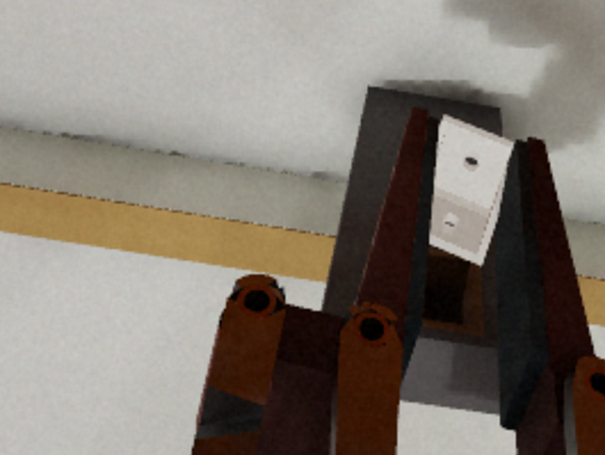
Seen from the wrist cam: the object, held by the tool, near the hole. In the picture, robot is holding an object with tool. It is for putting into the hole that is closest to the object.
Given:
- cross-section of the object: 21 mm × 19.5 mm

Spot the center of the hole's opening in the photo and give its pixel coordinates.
(429, 285)
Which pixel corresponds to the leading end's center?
(450, 222)
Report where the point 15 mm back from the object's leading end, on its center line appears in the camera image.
(466, 174)
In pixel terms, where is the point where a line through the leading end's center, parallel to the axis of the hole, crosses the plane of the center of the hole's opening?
(435, 287)
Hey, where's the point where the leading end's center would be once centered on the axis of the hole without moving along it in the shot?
(444, 219)
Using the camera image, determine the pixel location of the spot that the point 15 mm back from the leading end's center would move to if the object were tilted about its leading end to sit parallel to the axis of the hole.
(461, 172)
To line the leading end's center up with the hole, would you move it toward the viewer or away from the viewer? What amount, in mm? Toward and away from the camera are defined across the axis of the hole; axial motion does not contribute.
away, 0.3 mm
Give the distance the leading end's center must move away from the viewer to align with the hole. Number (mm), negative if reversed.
0.3
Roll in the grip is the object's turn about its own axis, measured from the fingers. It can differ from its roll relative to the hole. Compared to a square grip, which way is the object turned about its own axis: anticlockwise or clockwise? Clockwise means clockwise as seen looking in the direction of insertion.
clockwise
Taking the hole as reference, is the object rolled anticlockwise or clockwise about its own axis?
clockwise
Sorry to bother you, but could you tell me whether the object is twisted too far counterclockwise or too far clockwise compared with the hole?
Clockwise
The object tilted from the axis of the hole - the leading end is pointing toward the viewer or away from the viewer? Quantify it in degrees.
0°
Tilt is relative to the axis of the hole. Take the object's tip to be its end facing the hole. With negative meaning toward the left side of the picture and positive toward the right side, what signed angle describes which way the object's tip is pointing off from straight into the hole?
-5°
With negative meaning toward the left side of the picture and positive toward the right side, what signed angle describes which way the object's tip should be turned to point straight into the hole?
+5°
